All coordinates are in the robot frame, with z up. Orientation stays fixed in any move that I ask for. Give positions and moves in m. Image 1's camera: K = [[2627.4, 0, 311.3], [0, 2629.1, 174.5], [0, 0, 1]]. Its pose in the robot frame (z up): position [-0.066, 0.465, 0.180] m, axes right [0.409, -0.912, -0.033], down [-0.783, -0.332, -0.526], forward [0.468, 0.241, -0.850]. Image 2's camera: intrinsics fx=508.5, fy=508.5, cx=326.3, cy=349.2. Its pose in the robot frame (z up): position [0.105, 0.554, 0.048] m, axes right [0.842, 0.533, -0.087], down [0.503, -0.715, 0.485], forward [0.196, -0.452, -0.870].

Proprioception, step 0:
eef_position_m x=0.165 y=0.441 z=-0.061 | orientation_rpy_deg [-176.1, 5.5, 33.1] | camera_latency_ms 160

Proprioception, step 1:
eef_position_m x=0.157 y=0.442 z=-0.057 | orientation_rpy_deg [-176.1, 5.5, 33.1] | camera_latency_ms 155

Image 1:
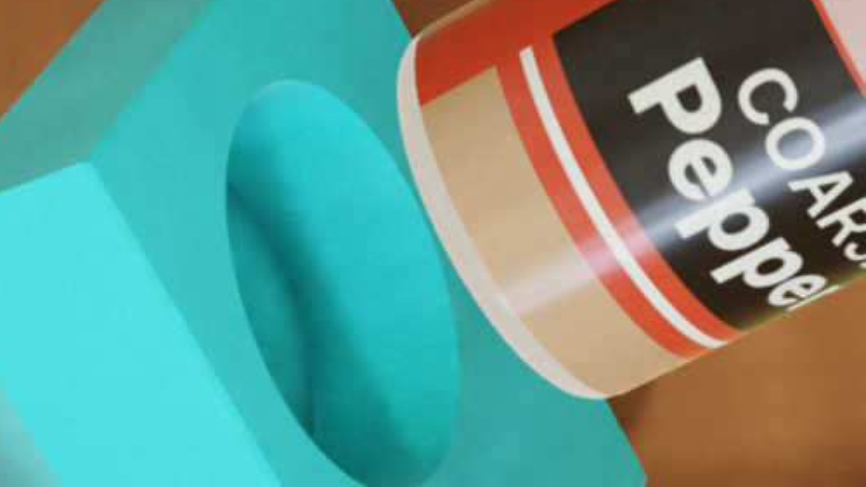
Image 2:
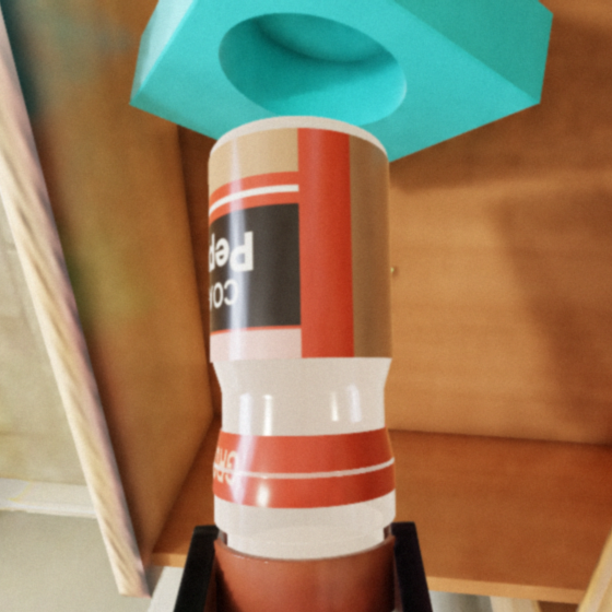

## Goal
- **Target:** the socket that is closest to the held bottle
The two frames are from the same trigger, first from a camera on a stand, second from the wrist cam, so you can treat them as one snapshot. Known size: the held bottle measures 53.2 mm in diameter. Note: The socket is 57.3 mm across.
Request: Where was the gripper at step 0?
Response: x=0.165 y=0.441 z=-0.061

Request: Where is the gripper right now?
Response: x=0.157 y=0.442 z=-0.057

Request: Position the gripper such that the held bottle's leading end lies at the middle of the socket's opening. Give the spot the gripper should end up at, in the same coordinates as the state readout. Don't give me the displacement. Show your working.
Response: Now at x=0.157 y=0.442 z=-0.057
Move by x=-0.008 y=0.018 z=-0.015
x: 0.157 - 0.008 = 0.149
y: 0.442 + 0.018 = 0.460
z: -0.057 - 0.015 = -0.072
So: x=0.149 y=0.460 z=-0.072

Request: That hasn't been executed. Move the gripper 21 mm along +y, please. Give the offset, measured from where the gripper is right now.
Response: x=0.000 y=0.021 z=0.000
